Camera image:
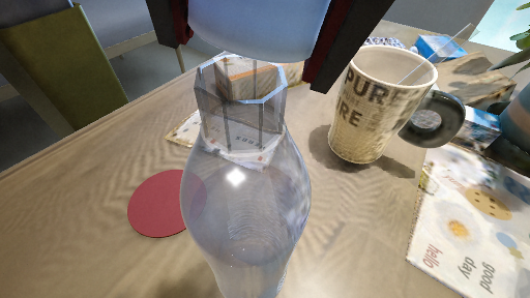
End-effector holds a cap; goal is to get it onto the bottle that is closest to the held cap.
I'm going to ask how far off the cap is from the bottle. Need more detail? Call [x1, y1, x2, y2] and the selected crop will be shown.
[120, 0, 310, 190]
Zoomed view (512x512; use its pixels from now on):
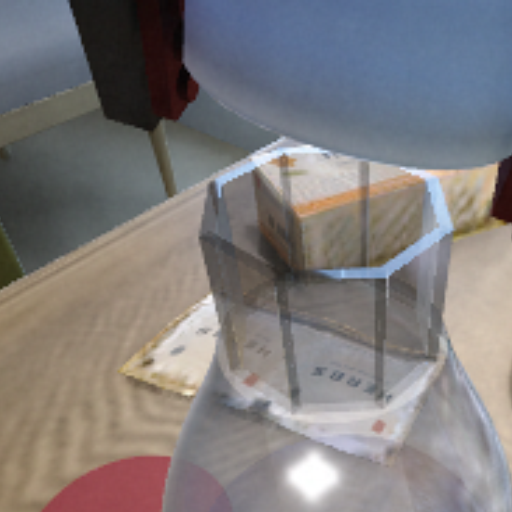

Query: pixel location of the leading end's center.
(357, 101)

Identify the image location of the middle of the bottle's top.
(326, 204)

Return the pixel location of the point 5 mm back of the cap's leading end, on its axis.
(369, 45)

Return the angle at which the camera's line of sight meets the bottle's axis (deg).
59°

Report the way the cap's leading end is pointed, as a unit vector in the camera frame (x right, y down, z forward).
[-0.24, 0.72, 0.65]

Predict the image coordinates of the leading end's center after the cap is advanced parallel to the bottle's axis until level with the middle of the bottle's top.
(358, 187)

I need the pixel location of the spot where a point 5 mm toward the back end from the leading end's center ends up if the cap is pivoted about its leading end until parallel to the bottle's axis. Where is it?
(357, 45)

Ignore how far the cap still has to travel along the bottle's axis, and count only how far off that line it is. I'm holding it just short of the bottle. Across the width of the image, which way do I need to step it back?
To the left.

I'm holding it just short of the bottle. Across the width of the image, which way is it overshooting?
To the right.

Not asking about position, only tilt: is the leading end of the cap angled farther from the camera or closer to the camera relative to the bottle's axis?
closer

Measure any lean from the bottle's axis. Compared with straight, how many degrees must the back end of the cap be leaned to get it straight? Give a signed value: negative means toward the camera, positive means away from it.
-6°

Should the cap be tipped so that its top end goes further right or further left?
left

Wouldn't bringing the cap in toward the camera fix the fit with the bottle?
Yes
